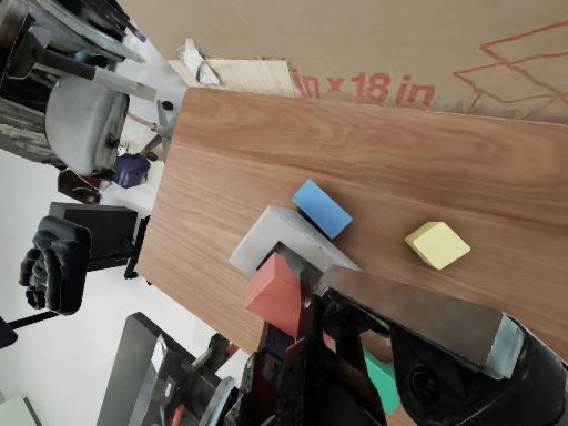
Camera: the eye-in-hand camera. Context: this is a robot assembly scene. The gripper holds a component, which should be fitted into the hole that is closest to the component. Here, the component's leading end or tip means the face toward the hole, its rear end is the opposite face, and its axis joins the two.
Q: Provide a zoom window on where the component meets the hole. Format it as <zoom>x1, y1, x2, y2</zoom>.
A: <zoom>190, 190, 370, 370</zoom>
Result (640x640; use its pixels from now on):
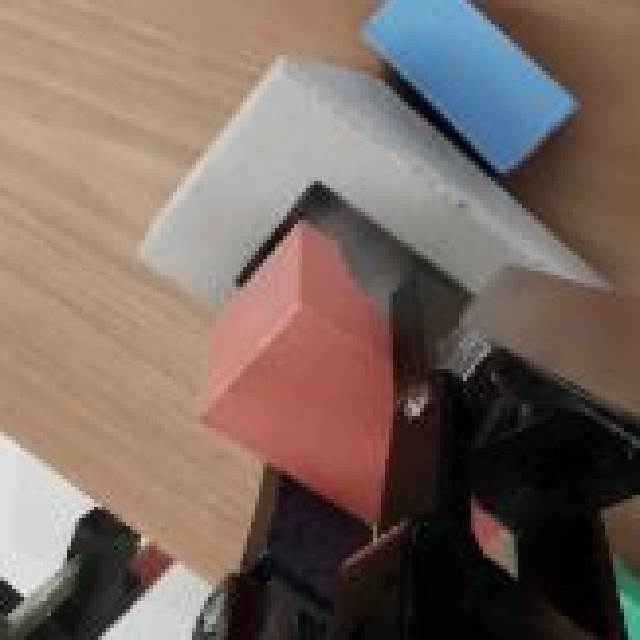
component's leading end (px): (367, 341)
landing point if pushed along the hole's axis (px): (363, 321)
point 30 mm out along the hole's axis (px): (404, 388)
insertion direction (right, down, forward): [-0.08, -0.18, 0.98]
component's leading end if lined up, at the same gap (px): (385, 323)
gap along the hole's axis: 8.0 mm
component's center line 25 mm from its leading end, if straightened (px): (386, 421)

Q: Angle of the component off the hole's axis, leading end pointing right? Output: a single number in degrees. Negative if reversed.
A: 4

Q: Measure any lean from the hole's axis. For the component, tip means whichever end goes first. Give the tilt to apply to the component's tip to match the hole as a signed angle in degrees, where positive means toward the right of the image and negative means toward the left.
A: -4°
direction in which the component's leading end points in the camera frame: [-0.04, -0.26, 0.96]
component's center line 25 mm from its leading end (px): (380, 431)

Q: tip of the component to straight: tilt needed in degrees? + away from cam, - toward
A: +4°

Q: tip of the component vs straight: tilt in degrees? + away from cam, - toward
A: -4°

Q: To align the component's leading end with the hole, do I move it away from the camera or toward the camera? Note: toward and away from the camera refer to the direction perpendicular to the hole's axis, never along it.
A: toward
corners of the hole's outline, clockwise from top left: (315, 178), (519, 325), (438, 419), (232, 282)
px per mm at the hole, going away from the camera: 4.0
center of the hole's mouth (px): (379, 304)
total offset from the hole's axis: 5.6 mm
